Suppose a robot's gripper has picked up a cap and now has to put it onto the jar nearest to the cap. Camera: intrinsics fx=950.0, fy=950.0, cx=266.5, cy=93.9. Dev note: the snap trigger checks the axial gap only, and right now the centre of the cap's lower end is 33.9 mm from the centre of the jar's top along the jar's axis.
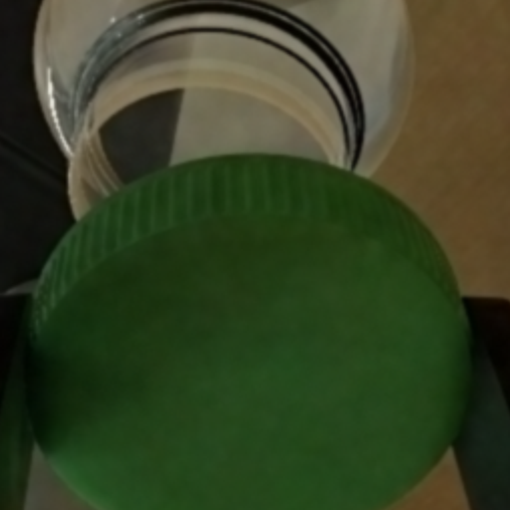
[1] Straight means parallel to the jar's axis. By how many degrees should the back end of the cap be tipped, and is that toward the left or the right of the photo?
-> 5°, toward the left.
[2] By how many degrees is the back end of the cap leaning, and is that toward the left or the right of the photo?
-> 5°, toward the right.
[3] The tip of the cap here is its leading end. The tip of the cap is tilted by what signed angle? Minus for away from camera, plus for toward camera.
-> -5°
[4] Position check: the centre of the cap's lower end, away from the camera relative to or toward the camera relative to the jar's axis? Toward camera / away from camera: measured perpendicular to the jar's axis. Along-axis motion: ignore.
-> Toward
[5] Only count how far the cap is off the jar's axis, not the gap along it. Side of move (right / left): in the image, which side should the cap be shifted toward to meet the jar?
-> Left
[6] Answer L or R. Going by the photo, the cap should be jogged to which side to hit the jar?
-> L
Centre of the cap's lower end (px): (248, 337)
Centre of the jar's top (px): (206, 199)
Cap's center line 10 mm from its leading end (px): (251, 390)
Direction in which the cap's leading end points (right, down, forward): [-0.06, -0.46, 0.89]
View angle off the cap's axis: 42°
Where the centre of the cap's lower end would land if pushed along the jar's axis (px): (257, 188)
